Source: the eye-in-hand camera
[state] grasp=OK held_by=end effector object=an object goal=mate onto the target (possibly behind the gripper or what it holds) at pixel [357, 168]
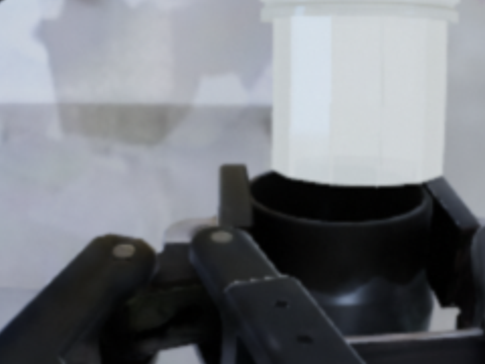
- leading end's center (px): (337, 189)
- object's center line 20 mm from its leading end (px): (333, 263)
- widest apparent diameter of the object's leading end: 192 px
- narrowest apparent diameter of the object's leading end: 63 px
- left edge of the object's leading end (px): (242, 185)
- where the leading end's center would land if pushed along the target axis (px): (337, 167)
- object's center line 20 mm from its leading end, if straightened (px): (333, 267)
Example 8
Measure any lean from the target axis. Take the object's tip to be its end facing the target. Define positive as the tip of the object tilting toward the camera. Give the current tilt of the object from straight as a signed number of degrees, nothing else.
6.4
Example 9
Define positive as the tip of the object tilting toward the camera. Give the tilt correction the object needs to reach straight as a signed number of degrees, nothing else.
-6.4
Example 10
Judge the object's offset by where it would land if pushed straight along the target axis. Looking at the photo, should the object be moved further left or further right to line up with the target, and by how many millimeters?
Further right, 4.7 mm
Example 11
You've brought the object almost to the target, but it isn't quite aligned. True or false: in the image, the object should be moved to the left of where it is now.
False
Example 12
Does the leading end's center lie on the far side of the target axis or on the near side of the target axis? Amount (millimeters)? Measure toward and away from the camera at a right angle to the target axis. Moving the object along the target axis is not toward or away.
Unclear from this view: probably between 6.0 mm to the near side and 5.0 mm to the far side. A closer look or another angle would help.
